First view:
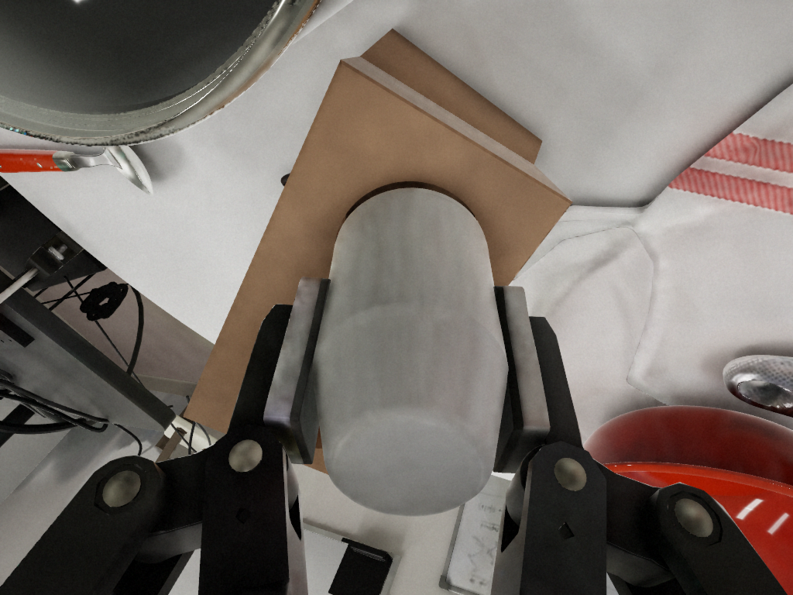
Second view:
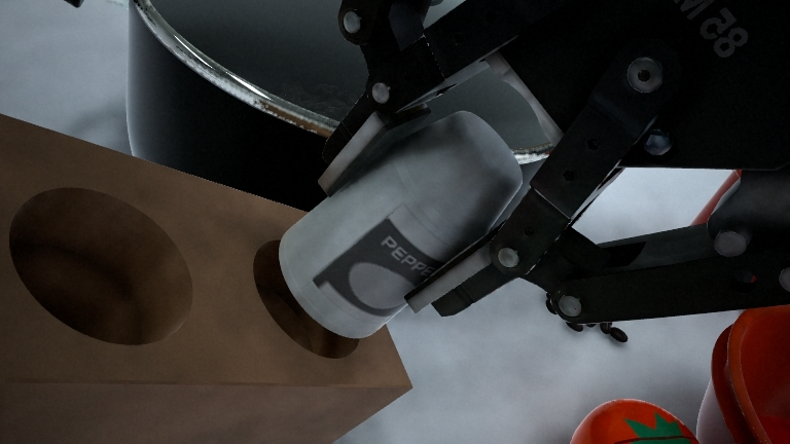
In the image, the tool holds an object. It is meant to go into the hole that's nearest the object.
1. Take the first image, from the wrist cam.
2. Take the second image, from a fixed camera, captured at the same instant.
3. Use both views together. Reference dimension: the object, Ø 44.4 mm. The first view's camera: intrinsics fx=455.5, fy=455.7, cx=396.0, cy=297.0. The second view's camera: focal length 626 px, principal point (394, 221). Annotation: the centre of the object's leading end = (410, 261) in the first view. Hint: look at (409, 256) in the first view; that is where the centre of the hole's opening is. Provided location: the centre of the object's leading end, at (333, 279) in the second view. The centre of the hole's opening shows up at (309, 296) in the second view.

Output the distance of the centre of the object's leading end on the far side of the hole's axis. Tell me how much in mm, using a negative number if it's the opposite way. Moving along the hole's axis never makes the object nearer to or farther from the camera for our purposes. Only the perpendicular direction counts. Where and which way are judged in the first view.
-2.6

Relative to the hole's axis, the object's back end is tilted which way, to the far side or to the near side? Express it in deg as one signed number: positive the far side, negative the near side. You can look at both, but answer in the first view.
+5

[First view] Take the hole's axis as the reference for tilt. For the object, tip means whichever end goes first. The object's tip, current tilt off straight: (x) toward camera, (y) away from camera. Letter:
x
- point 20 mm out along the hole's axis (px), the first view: (408, 285)
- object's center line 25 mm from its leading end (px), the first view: (410, 310)
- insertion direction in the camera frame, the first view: [0.03, -0.48, 0.88]
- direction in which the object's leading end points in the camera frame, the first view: [0.03, -0.55, 0.83]
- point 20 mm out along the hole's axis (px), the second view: (350, 262)
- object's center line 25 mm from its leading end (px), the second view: (383, 237)
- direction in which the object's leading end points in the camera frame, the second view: [-0.68, 0.57, 0.46]
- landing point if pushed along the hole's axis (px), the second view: (314, 295)
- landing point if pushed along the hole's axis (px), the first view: (410, 248)
